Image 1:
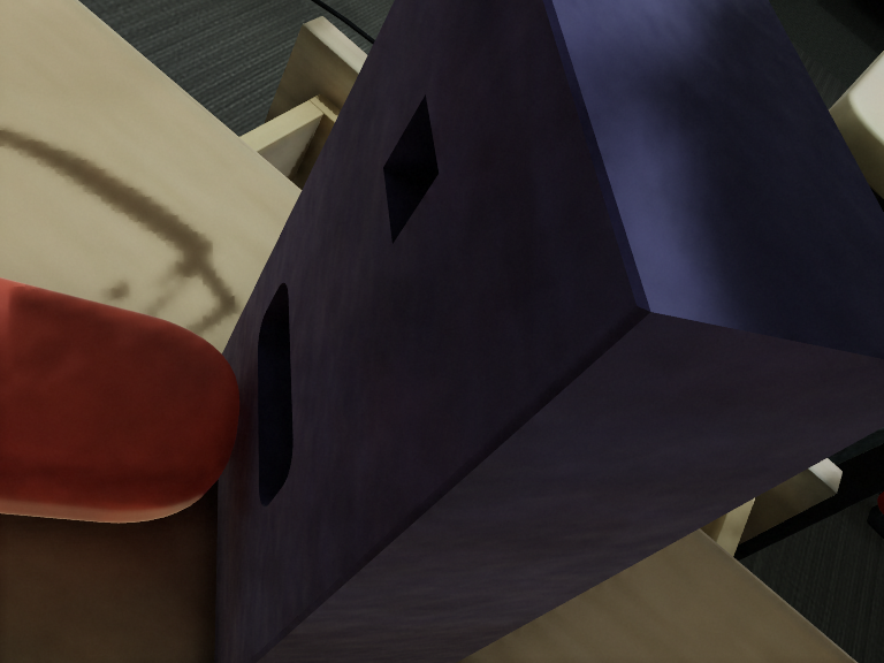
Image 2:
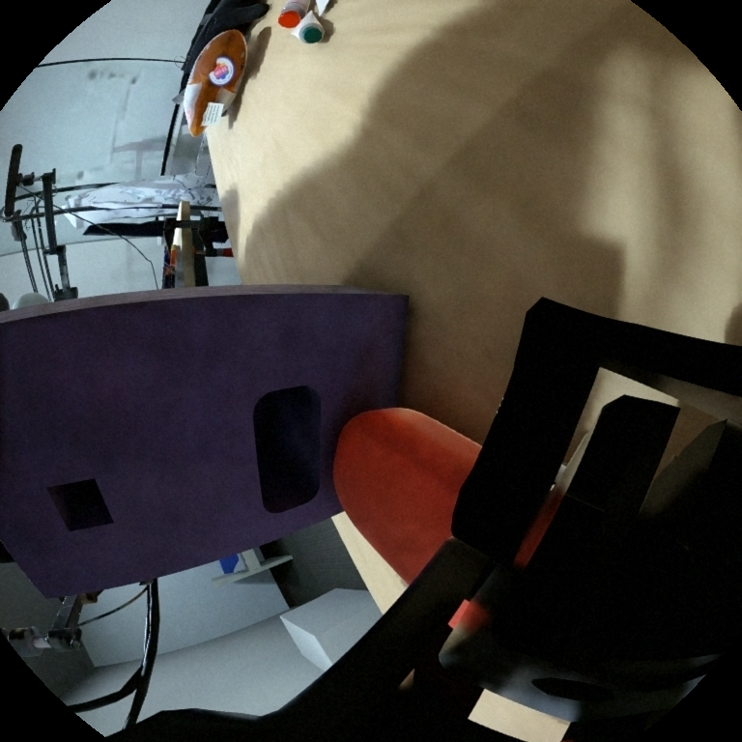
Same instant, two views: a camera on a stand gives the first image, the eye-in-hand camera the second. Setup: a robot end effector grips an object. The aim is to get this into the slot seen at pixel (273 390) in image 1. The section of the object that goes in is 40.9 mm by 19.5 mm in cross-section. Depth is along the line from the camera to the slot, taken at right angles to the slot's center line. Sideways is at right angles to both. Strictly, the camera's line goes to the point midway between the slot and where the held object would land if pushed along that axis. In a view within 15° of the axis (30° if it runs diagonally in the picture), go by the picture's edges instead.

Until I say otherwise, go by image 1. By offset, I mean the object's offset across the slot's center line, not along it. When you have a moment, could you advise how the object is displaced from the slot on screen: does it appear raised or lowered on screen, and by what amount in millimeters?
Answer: Lowered, 9.1 mm

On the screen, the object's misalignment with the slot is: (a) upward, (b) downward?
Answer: (b) downward

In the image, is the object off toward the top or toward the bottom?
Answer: Bottom

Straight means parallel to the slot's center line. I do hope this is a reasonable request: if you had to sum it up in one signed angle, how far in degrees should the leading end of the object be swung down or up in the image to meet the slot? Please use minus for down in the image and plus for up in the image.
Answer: +5°

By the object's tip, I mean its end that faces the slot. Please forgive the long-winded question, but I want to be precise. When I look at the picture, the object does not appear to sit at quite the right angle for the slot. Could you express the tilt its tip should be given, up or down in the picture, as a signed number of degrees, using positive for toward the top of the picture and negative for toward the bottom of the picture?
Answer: +5°

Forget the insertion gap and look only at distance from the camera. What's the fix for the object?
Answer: Move it toward the camera.
